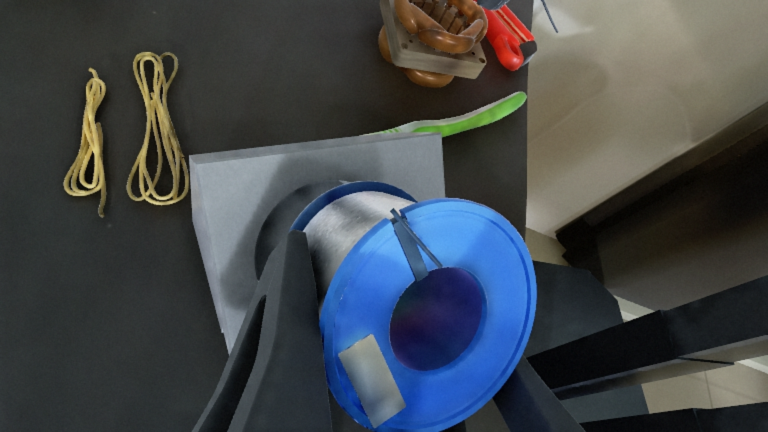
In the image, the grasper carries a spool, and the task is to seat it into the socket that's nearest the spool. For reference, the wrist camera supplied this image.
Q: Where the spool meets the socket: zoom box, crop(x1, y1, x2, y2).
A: crop(160, 30, 510, 380)
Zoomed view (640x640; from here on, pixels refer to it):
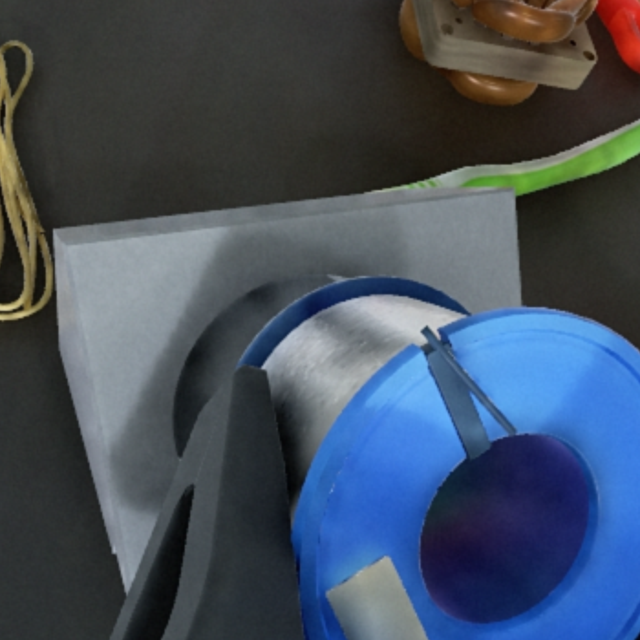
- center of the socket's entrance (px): [312, 409]
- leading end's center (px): [370, 428]
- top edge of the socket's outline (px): [309, 274]
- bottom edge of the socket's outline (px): [315, 537]
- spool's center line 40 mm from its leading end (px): [508, 529]
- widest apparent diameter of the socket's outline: 275 px
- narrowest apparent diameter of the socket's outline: 249 px
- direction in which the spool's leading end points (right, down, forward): [-0.42, -0.18, 0.89]
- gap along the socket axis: 24.0 mm
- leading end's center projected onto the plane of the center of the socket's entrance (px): [319, 392]

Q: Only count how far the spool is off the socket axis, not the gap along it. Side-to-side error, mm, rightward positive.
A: 1.4 mm

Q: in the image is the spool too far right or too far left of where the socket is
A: too far right

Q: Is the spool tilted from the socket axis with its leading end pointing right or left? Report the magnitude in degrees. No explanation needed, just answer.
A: 0°

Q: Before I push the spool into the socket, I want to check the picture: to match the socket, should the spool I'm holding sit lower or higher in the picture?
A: lower
